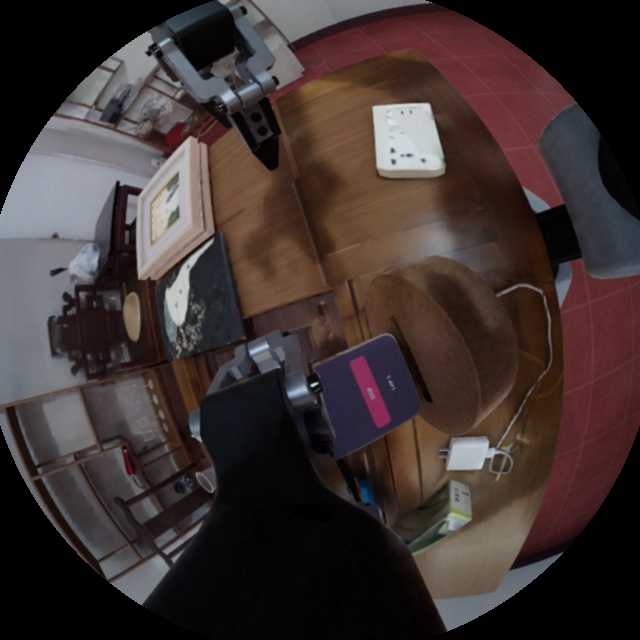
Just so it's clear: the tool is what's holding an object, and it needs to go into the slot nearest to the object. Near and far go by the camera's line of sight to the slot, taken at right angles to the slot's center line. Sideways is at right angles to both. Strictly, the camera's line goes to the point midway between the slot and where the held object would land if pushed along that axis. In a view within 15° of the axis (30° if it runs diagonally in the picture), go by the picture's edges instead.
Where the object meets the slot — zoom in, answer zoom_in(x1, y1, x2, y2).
zoom_in(290, 270, 480, 460)
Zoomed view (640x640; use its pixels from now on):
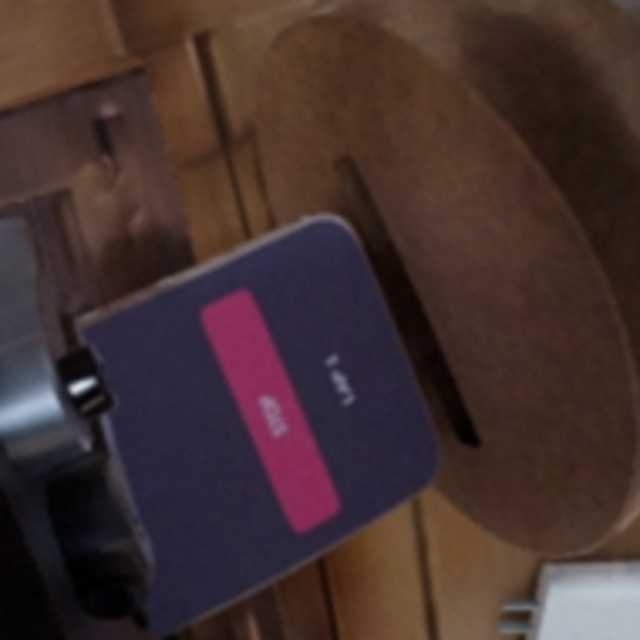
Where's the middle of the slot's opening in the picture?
(411, 307)
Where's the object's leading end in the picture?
(397, 339)
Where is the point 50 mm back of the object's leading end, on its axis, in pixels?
(221, 435)
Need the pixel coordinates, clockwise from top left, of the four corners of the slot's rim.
(330, 161), (350, 153), (483, 450), (458, 442)
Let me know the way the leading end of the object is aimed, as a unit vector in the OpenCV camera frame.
[0.90, -0.37, 0.21]
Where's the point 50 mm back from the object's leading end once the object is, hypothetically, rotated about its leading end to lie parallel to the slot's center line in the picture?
(221, 441)
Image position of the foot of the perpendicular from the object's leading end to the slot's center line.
(400, 313)
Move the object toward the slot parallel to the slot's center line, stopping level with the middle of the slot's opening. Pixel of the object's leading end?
(406, 333)
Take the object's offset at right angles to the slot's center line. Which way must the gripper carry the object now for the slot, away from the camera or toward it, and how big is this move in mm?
Toward the camera, 10.3 mm.
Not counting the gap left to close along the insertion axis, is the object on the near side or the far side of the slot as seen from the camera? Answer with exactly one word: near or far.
far
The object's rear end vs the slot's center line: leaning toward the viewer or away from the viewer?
Toward
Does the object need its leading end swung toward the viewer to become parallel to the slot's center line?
Yes
